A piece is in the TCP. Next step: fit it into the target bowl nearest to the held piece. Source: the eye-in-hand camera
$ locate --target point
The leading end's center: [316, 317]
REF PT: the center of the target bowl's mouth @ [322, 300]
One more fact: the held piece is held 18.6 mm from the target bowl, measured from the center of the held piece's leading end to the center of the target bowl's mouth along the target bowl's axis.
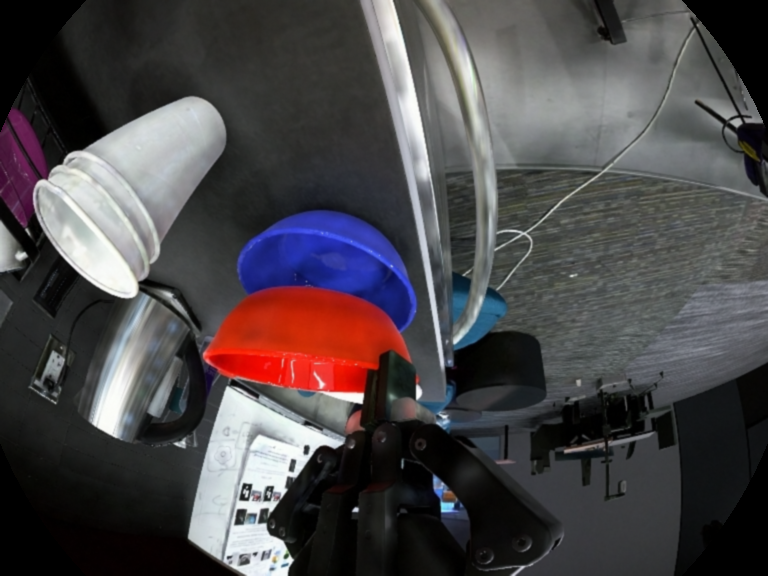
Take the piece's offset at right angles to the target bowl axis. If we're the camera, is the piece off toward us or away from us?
toward us
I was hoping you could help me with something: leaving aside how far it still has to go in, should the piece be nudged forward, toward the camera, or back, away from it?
back
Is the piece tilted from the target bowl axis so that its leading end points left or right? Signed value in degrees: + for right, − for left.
-10
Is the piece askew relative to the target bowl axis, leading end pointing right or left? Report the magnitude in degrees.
Left, 10 degrees
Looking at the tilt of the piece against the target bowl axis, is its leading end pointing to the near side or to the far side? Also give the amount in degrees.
Near side, 7 degrees
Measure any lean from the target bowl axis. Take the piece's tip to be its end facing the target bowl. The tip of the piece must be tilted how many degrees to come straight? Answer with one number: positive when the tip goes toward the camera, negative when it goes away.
-7°
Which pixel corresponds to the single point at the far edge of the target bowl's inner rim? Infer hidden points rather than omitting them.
[311, 335]
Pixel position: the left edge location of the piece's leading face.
[245, 306]
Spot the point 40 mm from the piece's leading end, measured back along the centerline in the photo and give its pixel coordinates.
[310, 373]
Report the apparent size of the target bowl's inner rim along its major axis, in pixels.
177 px
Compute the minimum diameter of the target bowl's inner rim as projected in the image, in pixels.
97 px
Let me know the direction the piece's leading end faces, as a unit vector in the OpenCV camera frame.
[0.02, -0.89, 0.45]
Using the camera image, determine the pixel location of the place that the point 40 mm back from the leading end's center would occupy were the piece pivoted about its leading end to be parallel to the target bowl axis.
[300, 370]
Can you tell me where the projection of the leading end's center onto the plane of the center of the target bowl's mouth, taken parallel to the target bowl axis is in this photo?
[322, 296]
